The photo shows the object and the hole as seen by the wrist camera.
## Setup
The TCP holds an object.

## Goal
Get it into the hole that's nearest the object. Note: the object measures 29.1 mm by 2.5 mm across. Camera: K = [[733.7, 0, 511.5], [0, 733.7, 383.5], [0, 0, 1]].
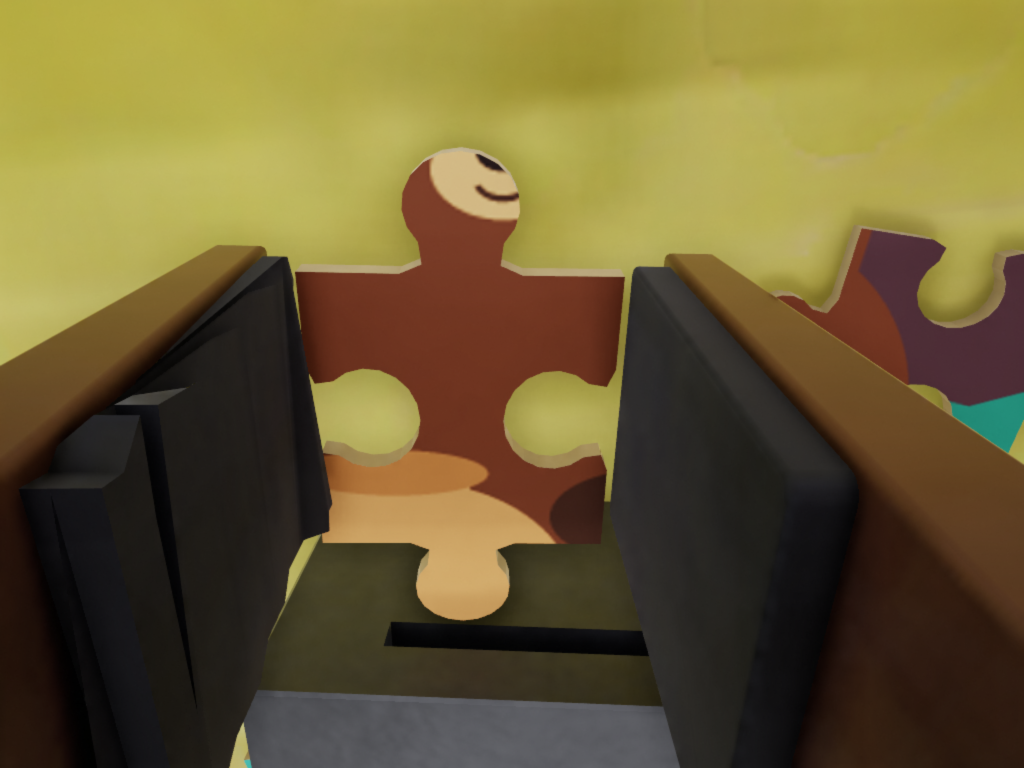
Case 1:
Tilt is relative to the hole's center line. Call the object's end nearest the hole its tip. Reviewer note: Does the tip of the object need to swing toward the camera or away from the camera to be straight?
The tip needs to swing 2° toward the camera.
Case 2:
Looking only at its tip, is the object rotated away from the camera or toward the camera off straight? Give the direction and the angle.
Away from the camera, 2°
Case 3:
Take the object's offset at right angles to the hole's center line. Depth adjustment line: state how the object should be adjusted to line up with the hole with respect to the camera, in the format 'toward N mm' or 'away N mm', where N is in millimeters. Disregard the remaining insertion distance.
toward 1.3 mm
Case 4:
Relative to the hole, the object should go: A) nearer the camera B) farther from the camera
A
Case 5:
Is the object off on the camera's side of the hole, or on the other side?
the other side
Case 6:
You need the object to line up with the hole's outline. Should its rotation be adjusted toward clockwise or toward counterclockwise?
It should be adjusted toward clockwise.
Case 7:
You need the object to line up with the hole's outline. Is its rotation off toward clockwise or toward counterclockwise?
It's off toward counterclockwise.
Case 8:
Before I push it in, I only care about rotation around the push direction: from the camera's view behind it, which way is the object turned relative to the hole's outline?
Counterclockwise
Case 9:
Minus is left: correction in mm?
6.6 mm
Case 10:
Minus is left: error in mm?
-6.6 mm
